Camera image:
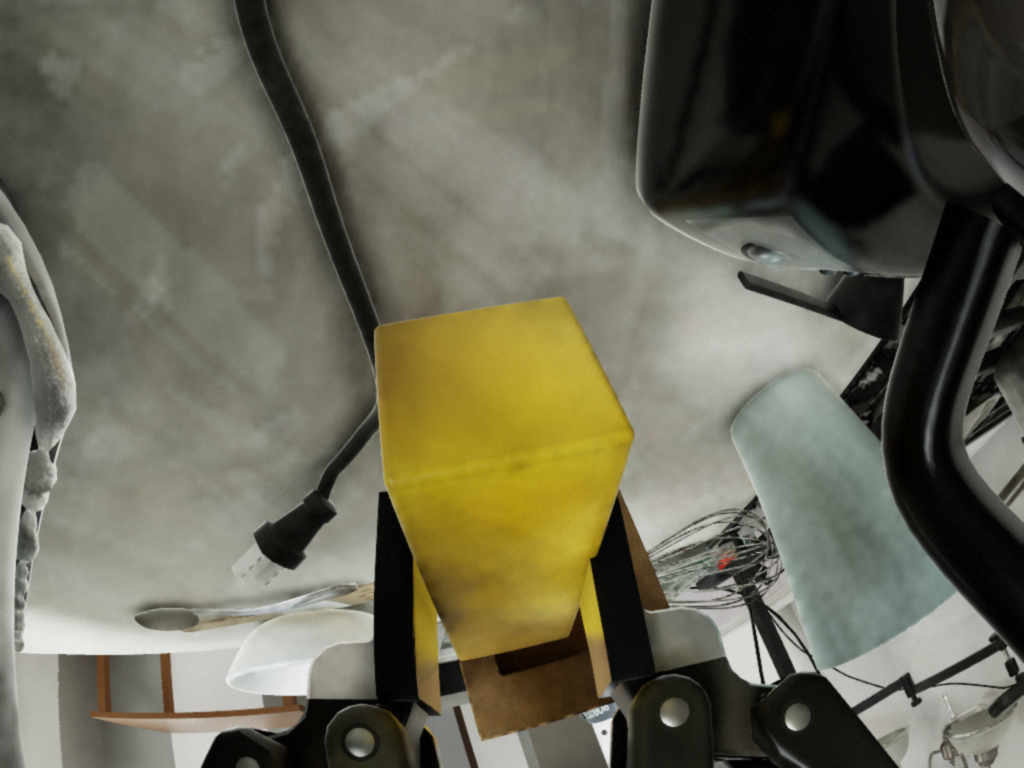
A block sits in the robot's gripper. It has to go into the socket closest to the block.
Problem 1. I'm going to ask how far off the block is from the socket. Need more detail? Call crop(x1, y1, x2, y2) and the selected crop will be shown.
crop(290, 338, 720, 768)
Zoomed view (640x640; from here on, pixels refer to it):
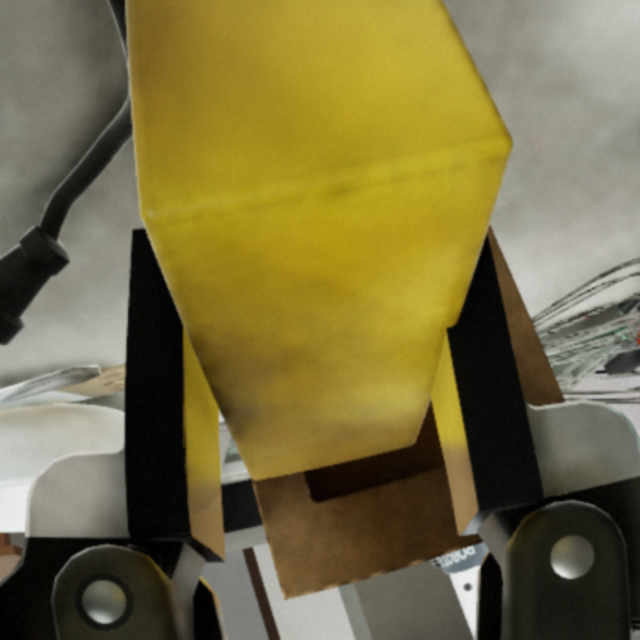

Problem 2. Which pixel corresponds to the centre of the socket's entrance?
(373, 403)

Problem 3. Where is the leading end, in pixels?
(316, 393)

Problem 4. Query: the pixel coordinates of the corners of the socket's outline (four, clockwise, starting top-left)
(269, 351), (428, 308), (482, 453), (312, 504)

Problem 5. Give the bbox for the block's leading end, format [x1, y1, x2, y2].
[223, 309, 417, 482]

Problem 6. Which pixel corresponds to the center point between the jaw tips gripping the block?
(310, 251)

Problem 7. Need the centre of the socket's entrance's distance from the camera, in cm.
14.0 cm

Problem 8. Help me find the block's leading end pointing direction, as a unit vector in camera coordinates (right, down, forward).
[0.00, 0.69, 0.72]

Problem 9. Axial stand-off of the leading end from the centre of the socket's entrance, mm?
Hard to tell from nearly end-on: roughly 0 to 14 mm. A side view would help.

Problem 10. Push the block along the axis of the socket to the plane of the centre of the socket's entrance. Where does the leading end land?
(318, 404)

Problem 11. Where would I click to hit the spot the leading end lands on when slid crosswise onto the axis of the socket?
(375, 393)

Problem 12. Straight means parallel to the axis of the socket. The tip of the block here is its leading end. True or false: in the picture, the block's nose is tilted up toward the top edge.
False

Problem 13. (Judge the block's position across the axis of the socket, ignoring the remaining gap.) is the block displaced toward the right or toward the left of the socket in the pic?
toward the left

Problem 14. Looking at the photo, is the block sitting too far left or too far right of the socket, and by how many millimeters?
Too far left, 10 mm

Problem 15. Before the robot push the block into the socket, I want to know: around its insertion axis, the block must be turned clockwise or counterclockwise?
Counterclockwise

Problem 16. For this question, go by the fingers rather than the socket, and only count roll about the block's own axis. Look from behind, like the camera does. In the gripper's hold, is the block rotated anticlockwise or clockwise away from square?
It's rotated anticlockwise by 8 degrees.

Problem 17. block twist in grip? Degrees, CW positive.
-8°

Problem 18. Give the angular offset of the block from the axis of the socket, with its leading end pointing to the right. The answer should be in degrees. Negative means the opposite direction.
-1

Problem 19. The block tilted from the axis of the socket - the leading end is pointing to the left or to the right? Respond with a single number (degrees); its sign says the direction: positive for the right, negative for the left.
-1
